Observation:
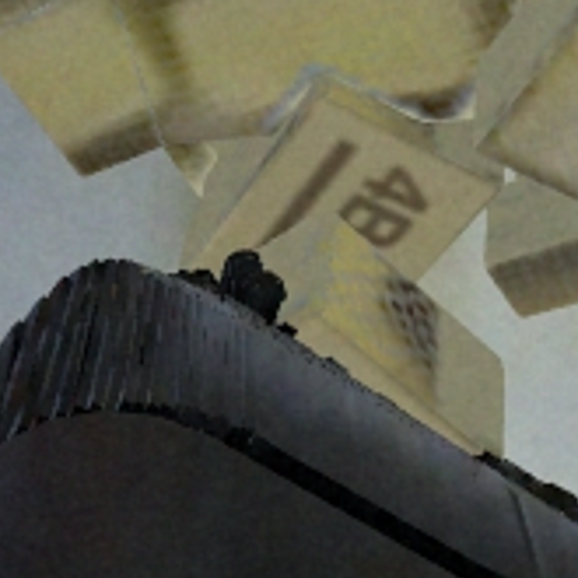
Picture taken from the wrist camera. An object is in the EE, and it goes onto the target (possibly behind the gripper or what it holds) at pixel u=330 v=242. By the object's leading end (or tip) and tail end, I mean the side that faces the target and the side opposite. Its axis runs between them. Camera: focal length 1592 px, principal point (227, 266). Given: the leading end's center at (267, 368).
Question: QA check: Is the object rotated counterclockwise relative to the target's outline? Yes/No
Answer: No

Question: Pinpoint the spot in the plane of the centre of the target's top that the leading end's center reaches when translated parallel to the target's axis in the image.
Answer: (289, 235)

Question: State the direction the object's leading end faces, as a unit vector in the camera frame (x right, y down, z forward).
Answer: [0.13, -0.70, 0.71]

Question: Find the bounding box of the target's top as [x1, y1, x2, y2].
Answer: [168, 90, 511, 370]

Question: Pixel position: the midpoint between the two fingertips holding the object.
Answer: (268, 409)

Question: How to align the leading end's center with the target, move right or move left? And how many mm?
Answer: right, 3.7 mm

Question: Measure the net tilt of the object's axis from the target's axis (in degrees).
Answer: 0.8°
